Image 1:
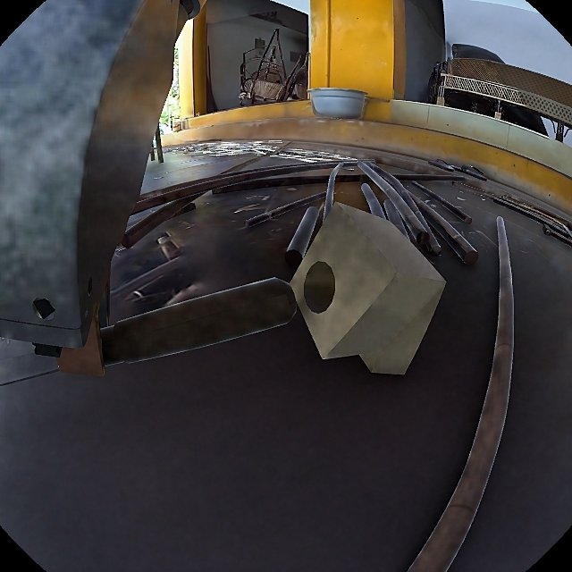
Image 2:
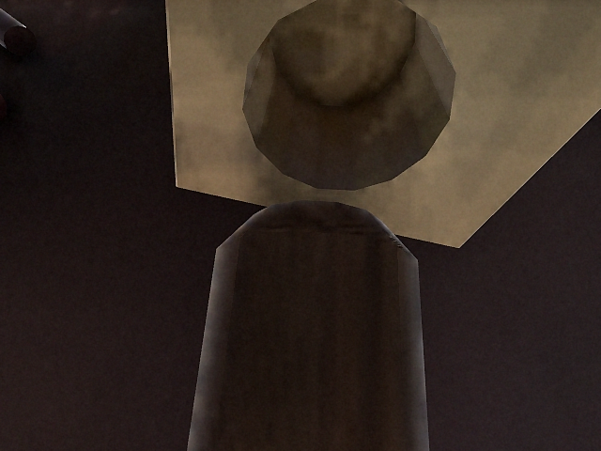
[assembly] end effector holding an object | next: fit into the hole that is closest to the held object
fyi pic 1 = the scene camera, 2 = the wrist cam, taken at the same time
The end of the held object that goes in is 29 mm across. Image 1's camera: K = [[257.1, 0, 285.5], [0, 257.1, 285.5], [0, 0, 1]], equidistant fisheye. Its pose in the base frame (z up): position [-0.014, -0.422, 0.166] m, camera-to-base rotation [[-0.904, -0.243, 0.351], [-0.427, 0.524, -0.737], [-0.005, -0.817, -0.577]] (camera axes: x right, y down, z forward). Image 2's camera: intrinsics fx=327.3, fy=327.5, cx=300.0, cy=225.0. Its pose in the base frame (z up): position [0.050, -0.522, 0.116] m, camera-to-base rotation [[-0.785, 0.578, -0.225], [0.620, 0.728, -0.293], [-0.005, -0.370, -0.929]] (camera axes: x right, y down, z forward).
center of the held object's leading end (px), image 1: (290, 297)
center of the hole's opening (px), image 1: (318, 287)
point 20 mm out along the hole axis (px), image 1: (290, 284)
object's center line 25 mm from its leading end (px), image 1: (250, 308)
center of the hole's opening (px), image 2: (345, 114)
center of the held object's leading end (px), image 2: (316, 228)
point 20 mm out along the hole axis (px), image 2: (349, 202)
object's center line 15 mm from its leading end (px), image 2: (311, 329)
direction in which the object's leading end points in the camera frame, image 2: [0.06, -0.93, 0.36]
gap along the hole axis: 14.4 mm
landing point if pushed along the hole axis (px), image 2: (318, 169)
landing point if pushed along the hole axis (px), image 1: (309, 298)
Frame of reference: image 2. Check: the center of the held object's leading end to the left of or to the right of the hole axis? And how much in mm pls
4.4 mm left
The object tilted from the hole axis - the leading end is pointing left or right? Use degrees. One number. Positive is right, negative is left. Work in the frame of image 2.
1.3
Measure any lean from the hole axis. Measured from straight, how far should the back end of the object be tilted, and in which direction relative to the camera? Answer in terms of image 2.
20.8°, toward the camera
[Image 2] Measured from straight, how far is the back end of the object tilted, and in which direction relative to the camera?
20.8°, away from the camera
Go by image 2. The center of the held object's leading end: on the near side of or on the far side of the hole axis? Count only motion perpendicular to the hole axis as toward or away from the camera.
far side
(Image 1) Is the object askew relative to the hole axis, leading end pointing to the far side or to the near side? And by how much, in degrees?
10.8° to the near side
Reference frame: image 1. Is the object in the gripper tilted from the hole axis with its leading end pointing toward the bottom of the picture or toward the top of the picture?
up
